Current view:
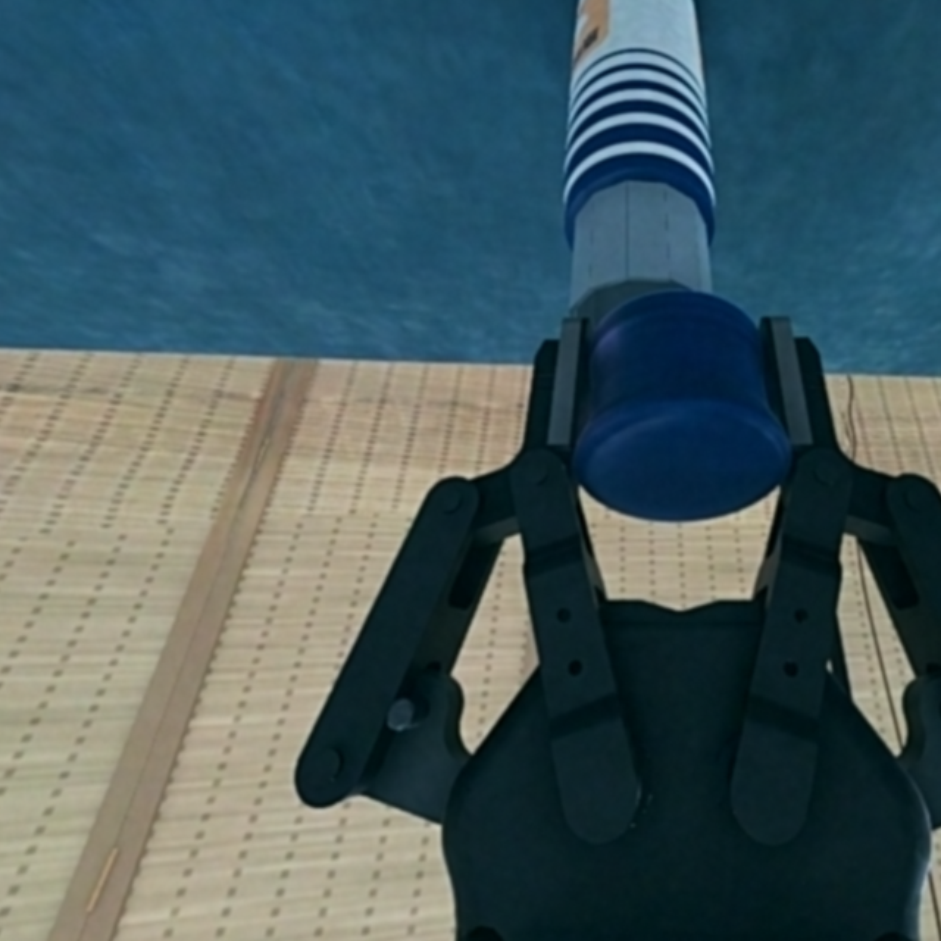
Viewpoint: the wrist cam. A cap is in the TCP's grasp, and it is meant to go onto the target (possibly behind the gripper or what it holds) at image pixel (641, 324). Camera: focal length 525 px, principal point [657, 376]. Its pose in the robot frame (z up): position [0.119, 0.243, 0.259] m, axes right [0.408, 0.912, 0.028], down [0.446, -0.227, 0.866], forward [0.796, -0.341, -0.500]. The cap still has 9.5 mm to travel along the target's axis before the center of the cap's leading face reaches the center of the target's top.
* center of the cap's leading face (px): [675, 356]
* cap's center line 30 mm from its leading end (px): [681, 448]
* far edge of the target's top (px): [644, 362]
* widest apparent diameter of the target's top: 145 px
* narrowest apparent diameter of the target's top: 85 px
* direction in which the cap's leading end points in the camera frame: [-0.02, -0.75, 0.66]
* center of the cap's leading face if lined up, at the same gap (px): [641, 353]
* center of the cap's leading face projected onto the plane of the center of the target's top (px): [673, 327]
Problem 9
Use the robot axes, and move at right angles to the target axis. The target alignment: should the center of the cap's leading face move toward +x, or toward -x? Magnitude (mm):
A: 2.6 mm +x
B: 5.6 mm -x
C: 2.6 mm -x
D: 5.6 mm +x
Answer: B
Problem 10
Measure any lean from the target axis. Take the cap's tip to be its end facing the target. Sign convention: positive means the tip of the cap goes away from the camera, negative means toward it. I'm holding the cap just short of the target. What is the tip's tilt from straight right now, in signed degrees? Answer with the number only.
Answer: 11
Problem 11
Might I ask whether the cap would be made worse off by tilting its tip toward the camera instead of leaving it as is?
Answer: No
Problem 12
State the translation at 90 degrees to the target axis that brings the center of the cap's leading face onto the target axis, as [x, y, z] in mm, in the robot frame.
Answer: [-5.6, -7.4, 0.0]
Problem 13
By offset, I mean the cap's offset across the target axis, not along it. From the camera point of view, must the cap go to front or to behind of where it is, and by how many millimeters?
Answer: To front, 2.3 mm
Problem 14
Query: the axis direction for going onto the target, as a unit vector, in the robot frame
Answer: [0.00, 0.00, -1.00]
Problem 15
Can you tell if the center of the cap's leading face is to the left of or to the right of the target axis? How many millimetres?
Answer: right, 9.0 mm
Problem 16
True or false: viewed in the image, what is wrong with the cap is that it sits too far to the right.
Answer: True
